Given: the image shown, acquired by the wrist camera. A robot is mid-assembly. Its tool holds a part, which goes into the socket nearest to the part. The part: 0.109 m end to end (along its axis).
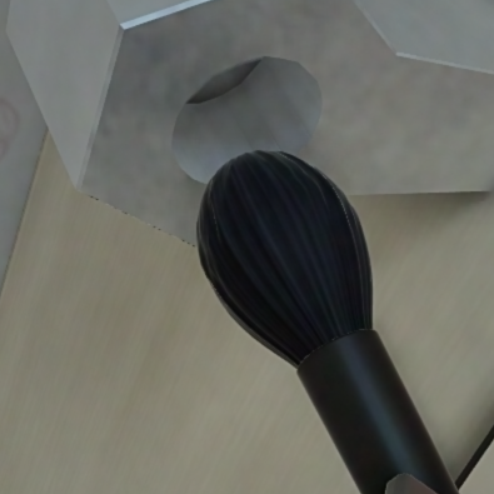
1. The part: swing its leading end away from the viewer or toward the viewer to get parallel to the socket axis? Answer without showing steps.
away
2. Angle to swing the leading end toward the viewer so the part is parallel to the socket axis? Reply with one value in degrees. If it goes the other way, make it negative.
-7
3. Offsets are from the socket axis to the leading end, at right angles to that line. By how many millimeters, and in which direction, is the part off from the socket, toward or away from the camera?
2.1 mm away from the camera
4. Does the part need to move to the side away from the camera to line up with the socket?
No
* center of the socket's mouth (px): [250, 126]
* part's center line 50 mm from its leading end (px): [370, 418]
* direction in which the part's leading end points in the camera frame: [-0.45, -0.85, 0.28]
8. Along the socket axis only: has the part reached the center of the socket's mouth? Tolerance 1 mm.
no
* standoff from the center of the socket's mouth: 4.9 mm
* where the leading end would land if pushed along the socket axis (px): [229, 147]
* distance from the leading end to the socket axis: 5.5 mm
